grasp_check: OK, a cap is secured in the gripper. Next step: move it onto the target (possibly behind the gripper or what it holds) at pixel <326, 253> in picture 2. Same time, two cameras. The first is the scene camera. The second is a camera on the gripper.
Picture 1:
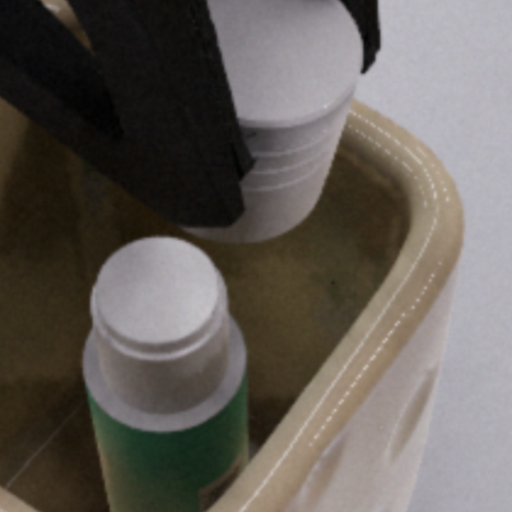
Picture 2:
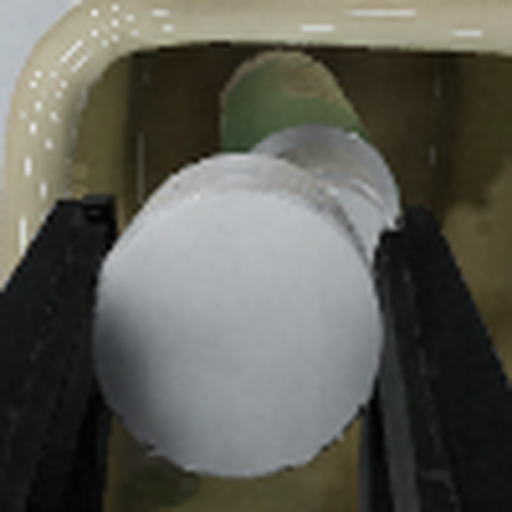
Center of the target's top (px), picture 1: [157, 288]
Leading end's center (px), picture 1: [230, 162]
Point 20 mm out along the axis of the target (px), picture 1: [149, 204]
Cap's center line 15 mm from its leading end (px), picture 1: [245, 91]
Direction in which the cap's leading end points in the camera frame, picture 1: [-0.13, 0.59, 0.80]
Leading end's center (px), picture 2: [243, 269]
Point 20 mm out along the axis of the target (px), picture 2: [345, 313]
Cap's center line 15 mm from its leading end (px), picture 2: [240, 304]
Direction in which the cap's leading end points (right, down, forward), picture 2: [-0.02, -0.07, 1.00]
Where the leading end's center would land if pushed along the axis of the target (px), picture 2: [239, 214]
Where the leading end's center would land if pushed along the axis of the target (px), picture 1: [231, 249]
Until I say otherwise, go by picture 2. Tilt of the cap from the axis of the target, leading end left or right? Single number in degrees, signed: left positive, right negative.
-1
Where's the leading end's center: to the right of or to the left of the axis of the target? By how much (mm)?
9.7 mm left
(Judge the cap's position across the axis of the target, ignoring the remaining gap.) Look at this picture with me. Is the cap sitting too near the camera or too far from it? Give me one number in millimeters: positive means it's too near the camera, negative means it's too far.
+7.4 mm
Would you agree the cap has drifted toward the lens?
Yes
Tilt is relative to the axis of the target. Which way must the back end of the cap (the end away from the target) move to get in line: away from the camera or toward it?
Away from the camera
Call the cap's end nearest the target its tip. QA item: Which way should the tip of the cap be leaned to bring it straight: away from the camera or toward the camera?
The tip should be leaned 8° toward the camera.
